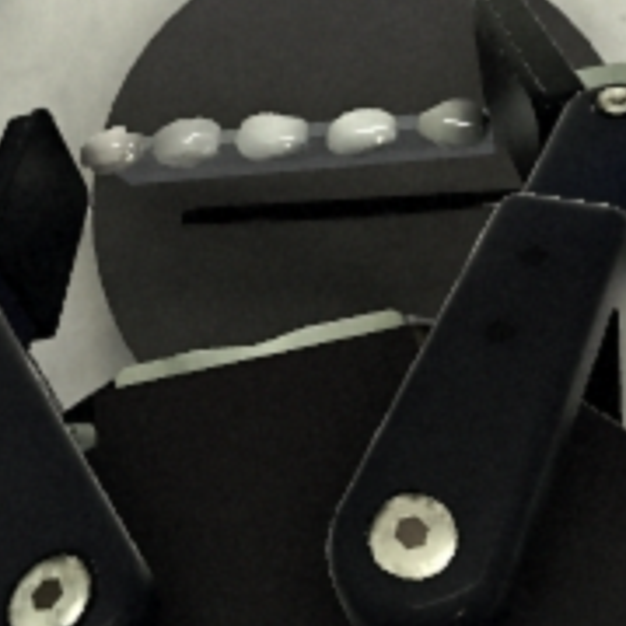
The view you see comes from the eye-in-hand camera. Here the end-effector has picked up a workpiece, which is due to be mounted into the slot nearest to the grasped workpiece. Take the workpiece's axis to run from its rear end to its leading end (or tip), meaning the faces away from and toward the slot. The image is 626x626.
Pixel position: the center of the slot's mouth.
(359,208)
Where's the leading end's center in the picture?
(303,165)
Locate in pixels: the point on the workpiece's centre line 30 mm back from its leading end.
(269,137)
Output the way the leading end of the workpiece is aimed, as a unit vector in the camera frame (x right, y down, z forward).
[0.24, 0.17, 0.96]
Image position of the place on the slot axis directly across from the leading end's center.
(360,209)
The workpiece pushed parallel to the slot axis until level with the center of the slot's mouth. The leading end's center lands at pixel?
(305,166)
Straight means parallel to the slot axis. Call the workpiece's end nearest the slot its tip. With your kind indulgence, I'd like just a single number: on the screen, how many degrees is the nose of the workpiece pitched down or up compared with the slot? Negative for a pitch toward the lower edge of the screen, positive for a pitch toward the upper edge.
-7.3°
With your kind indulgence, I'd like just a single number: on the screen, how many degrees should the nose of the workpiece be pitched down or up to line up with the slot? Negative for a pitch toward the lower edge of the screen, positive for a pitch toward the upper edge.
+7.3°
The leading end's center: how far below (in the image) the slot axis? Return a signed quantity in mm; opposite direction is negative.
-9.0
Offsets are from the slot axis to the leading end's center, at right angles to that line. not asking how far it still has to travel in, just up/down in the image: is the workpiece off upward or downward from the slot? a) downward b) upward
b
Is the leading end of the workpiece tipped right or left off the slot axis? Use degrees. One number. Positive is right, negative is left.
7.6
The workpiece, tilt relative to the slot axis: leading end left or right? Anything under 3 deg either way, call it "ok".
right
